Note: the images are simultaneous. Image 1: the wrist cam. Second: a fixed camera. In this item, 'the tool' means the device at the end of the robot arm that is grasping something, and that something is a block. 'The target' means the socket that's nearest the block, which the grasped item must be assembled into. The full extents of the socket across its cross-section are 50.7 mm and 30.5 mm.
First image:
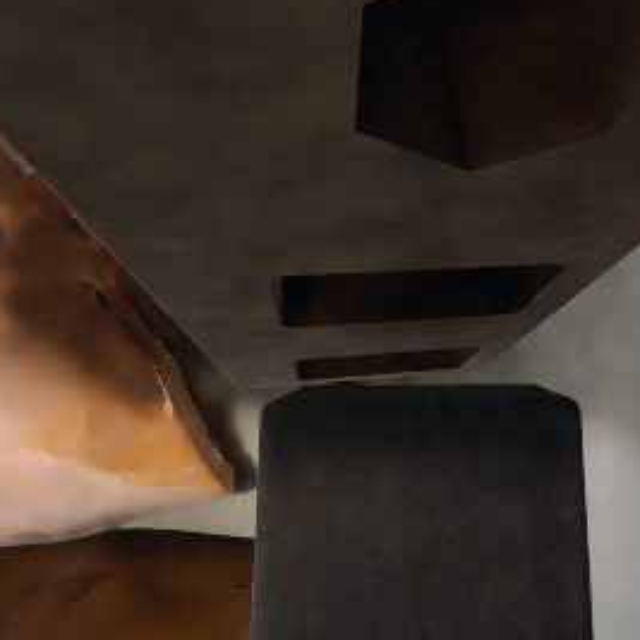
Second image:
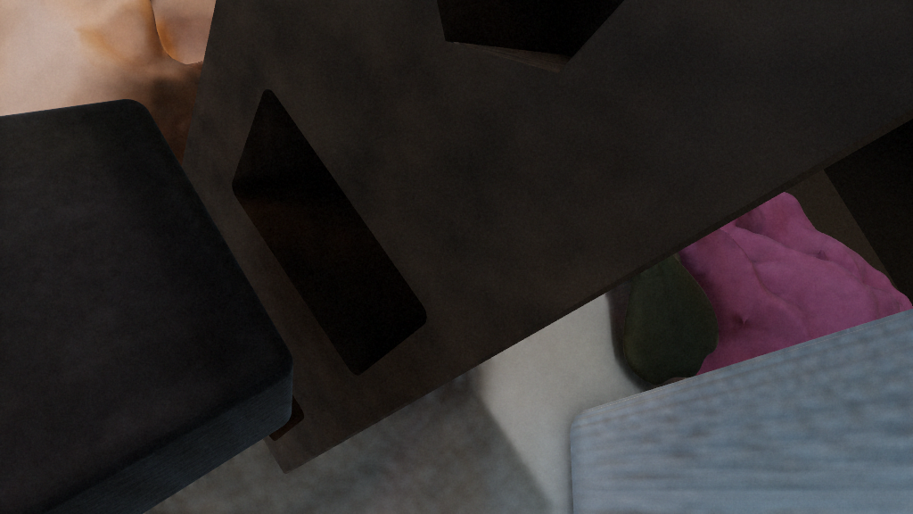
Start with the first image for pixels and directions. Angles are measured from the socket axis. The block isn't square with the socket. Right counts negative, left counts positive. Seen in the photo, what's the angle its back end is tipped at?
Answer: 6°
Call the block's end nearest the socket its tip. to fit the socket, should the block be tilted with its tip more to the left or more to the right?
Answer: left
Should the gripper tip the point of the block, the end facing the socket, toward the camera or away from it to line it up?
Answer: Away from it
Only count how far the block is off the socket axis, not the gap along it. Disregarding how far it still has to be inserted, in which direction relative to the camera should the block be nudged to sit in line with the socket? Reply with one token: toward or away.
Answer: away
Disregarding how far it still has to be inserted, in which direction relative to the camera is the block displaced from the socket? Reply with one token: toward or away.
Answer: toward
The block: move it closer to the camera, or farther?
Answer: Farther
